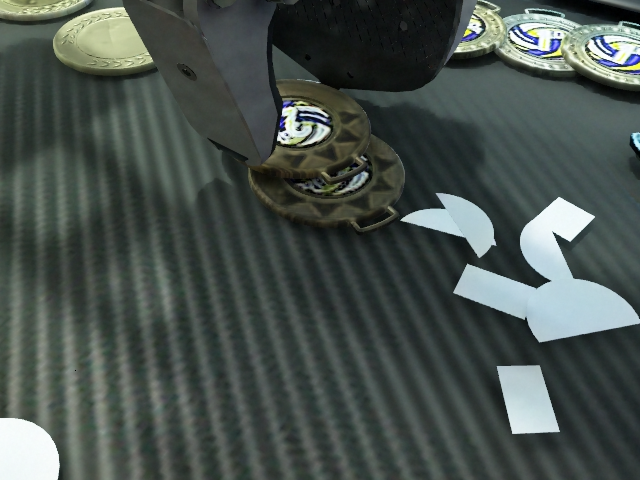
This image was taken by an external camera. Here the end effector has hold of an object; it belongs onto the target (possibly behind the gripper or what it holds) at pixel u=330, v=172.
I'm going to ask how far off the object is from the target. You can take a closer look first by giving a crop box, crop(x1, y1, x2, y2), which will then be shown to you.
crop(120, 0, 490, 370)
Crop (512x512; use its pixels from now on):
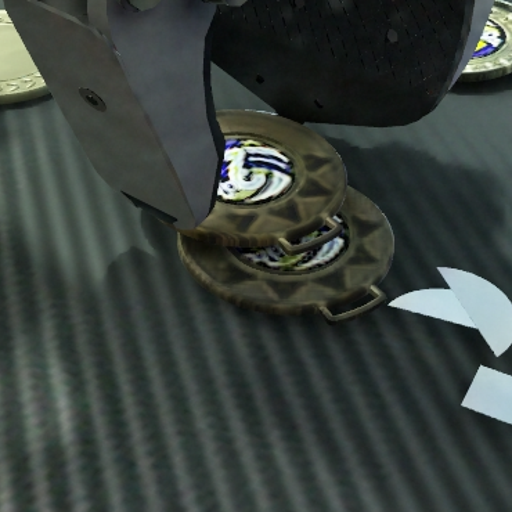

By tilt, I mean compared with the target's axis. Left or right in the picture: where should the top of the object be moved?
Left

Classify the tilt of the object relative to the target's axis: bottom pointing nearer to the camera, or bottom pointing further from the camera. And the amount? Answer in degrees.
1 degree further

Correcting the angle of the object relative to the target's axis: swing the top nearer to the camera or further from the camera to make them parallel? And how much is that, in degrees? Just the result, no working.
1 degree further

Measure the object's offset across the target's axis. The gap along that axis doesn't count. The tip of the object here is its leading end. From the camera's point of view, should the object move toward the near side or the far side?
Toward the near side.

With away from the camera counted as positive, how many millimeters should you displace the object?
-11 mm
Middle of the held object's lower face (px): [246, 183]
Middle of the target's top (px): [291, 238]
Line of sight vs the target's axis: 51 degrees
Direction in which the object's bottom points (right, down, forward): [-0.08, 0.69, 0.72]
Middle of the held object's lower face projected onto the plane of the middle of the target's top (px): [246, 197]
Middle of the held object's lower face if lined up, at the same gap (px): [292, 223]
